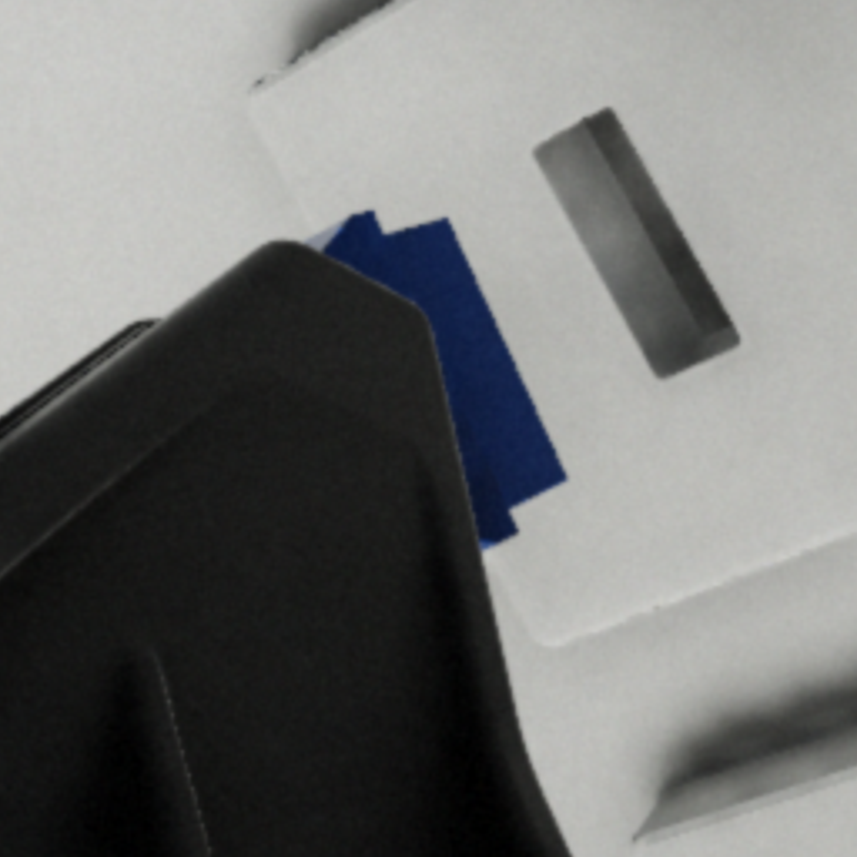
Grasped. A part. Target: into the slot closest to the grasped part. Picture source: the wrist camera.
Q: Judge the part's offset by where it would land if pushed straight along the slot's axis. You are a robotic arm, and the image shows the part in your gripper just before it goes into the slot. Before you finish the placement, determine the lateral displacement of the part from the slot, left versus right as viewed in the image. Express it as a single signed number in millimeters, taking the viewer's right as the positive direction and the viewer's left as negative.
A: -1.7 mm
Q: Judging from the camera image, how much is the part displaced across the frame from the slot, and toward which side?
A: 1.7 mm toward the left
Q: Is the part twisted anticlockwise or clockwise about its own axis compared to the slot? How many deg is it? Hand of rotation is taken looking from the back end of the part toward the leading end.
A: 0.3 degrees anticlockwise
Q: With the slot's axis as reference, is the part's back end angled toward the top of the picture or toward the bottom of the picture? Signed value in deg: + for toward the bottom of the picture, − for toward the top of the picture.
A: -5.9
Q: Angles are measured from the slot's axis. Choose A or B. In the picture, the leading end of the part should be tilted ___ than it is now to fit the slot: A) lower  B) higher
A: B
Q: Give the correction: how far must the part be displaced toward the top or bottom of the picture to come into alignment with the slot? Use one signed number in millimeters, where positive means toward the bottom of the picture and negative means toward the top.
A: -1.4 mm
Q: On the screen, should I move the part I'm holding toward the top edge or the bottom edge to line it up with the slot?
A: top
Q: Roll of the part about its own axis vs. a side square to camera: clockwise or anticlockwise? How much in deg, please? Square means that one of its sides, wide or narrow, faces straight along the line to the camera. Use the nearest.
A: 4.1 degrees anticlockwise
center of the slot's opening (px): [633, 243]
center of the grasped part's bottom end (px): [468, 365]
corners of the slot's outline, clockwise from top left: [528, 148], [609, 104], [743, 343], [658, 381]
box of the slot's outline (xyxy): [528, 104, 743, 381]
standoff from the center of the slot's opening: 0.0246 m
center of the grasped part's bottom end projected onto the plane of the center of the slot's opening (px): [611, 259]
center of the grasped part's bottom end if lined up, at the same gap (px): [493, 348]
